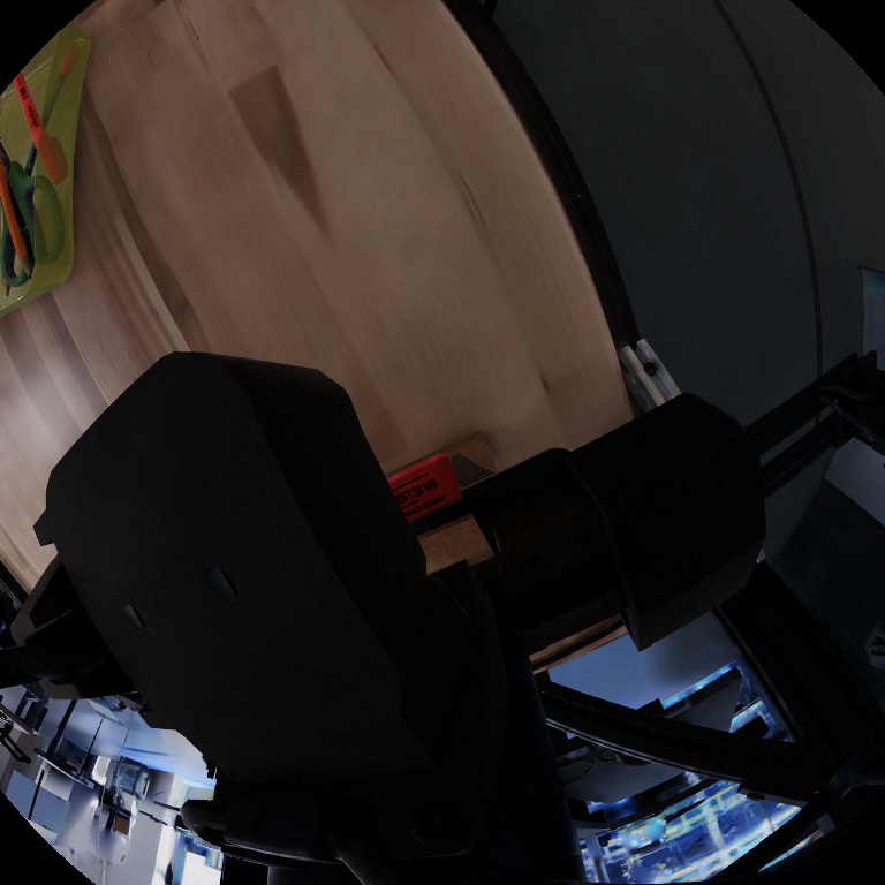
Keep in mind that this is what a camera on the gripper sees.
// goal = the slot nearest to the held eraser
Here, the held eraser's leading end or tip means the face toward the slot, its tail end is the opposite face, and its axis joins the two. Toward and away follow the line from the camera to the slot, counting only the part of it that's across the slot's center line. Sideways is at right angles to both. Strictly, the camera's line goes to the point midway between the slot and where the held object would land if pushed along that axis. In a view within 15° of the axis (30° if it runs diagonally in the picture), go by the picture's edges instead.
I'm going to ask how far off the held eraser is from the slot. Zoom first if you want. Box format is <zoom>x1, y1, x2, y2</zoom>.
<zoom>350, 410, 530, 590</zoom>
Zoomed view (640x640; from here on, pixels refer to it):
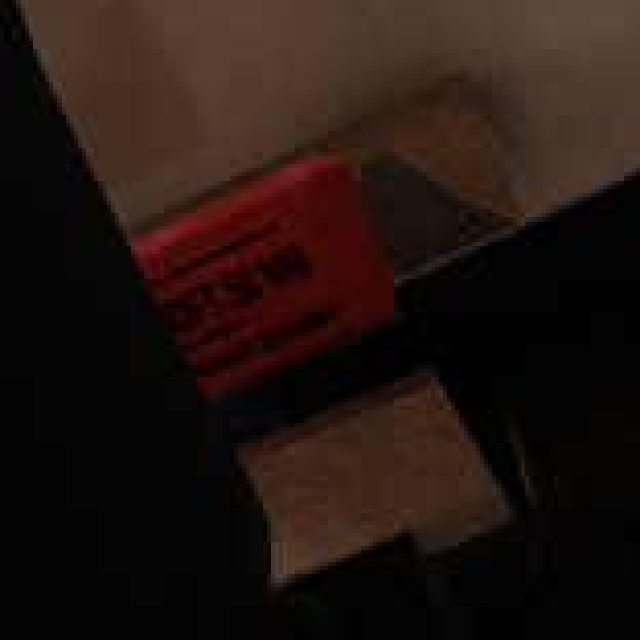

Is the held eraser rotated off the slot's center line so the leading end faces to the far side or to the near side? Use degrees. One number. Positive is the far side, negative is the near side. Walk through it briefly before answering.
If it were straight, the held eraser would be seen about 58° from end-on
It's seen about 63° from end-on
Its tail end leans 63 - 58 = 5° to the far side, so its leading end points to the near side
=> -5

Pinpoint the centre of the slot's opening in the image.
[282, 399]

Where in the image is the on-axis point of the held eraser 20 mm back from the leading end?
[179, 229]

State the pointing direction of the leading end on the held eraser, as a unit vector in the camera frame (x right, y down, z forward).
[0.45, 0.83, 0.33]

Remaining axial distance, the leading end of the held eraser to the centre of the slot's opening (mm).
7.4 mm

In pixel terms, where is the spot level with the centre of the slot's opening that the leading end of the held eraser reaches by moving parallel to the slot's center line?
[284, 399]
